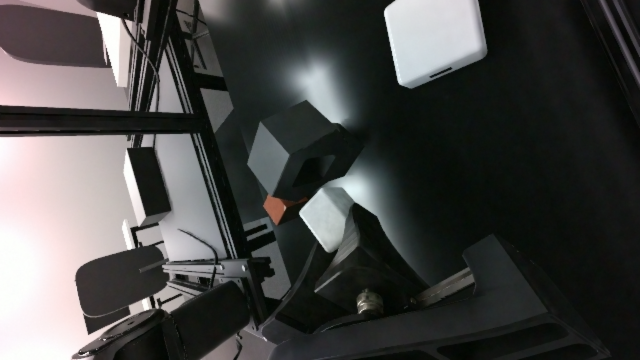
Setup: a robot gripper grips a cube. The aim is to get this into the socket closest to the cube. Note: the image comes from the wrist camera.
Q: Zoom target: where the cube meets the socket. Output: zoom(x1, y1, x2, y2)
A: zoom(250, 140, 370, 260)
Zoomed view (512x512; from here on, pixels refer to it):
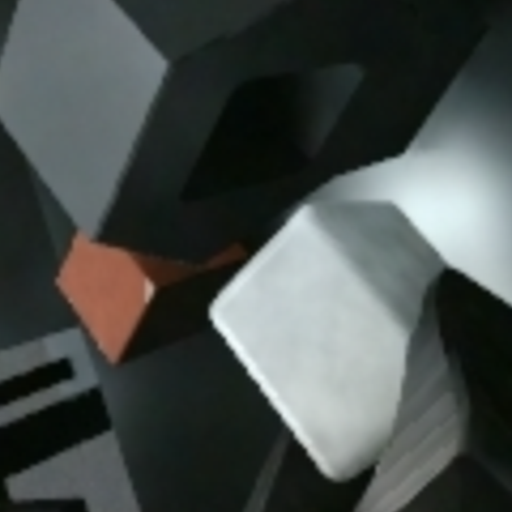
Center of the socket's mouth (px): (276, 131)
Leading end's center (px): (301, 248)
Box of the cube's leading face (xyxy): [199, 195, 390, 308]
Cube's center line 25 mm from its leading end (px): (394, 364)
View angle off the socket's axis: 64 degrees
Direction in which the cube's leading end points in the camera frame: [-0.60, -0.72, 0.35]
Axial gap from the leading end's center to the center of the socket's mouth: 20.0 mm
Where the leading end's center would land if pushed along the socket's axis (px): (232, 168)
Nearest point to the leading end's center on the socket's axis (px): (346, 209)

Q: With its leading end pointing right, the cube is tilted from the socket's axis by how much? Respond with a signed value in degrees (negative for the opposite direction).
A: 2

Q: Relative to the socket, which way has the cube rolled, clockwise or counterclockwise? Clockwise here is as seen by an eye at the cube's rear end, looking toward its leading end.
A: Clockwise

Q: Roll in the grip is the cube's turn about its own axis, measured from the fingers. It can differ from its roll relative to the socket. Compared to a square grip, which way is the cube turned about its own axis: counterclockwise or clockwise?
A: Clockwise

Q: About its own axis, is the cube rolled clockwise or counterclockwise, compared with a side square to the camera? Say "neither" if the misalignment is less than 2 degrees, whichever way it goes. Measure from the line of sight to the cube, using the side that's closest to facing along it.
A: Counterclockwise
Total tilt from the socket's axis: 3 degrees
